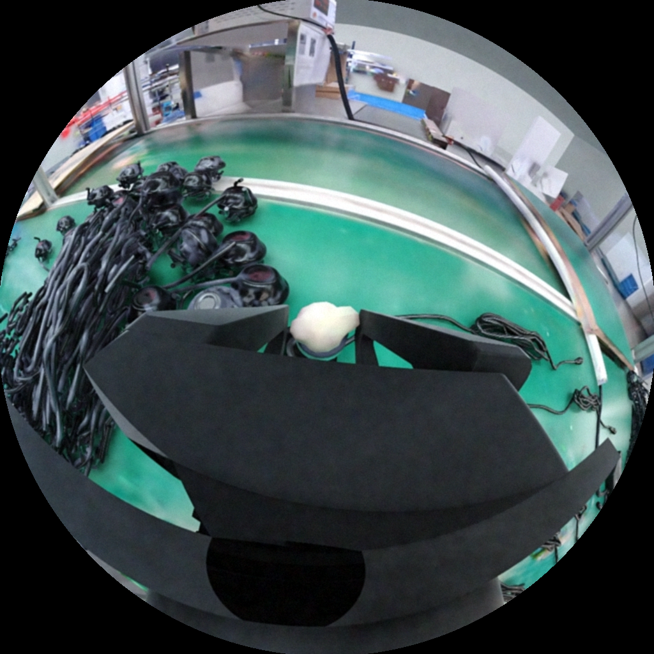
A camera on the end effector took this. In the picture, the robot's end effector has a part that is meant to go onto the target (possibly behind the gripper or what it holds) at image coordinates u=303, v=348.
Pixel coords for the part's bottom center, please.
(320, 336)
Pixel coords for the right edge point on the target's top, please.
(320, 351)
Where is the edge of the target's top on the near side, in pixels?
(300, 365)
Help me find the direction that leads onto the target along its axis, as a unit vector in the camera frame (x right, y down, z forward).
[-0.12, 0.43, 0.90]
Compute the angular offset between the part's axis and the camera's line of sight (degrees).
23
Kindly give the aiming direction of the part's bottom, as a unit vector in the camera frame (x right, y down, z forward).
[-0.11, 0.41, 0.90]
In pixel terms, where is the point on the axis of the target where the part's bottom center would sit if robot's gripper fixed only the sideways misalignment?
(303, 339)
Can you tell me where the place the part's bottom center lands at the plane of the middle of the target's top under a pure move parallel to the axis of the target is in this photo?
(318, 346)
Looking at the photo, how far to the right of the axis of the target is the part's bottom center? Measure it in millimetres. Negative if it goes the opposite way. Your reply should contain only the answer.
8.1
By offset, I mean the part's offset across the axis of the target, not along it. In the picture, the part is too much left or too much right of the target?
Too much right
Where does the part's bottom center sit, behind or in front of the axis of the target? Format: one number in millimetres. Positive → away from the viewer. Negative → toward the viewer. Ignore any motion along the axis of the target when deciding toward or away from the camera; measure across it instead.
2.7
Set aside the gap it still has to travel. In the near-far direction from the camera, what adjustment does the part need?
Move it nearer the camera.
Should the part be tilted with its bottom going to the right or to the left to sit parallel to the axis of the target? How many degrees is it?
0°
